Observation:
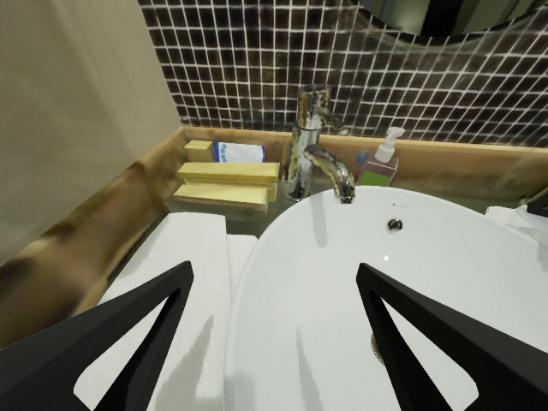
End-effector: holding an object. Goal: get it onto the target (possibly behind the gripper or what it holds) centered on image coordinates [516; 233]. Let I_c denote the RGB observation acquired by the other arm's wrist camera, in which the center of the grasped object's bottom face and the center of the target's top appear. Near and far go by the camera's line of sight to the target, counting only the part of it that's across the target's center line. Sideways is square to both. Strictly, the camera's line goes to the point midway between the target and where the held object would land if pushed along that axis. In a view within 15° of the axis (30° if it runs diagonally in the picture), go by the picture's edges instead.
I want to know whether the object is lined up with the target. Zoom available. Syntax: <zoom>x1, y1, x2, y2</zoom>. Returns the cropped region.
<zoom>448, 180, 548, 280</zoom>
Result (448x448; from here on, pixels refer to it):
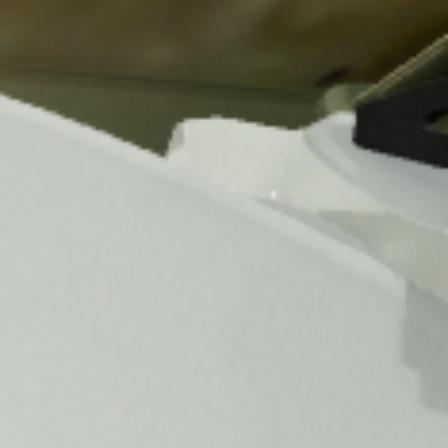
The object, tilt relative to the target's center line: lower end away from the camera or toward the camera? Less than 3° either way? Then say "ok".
toward
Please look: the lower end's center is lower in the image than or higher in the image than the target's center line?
higher
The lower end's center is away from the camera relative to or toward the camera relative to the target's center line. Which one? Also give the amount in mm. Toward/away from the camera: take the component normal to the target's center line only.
Can't tell exactly from this view: somewhere between 12.0 mm toward and 1.0 mm toward. A closer look or another angle would help.
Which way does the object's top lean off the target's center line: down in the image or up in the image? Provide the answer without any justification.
down
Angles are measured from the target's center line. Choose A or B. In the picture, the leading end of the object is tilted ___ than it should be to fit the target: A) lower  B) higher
B
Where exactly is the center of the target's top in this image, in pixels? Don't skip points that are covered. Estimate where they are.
[305, 238]
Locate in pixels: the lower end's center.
[369, 181]
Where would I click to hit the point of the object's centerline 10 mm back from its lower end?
[409, 163]
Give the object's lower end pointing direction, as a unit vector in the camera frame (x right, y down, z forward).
[-0.28, 0.66, 0.69]
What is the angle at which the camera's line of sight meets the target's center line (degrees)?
62°
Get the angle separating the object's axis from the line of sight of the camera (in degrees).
79°
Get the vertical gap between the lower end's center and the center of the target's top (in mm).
31.1 mm
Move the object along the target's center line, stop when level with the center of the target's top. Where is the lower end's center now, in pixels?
[281, 235]
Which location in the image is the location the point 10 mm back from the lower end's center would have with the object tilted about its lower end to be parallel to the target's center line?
[401, 162]
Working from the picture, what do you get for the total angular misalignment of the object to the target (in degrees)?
16°
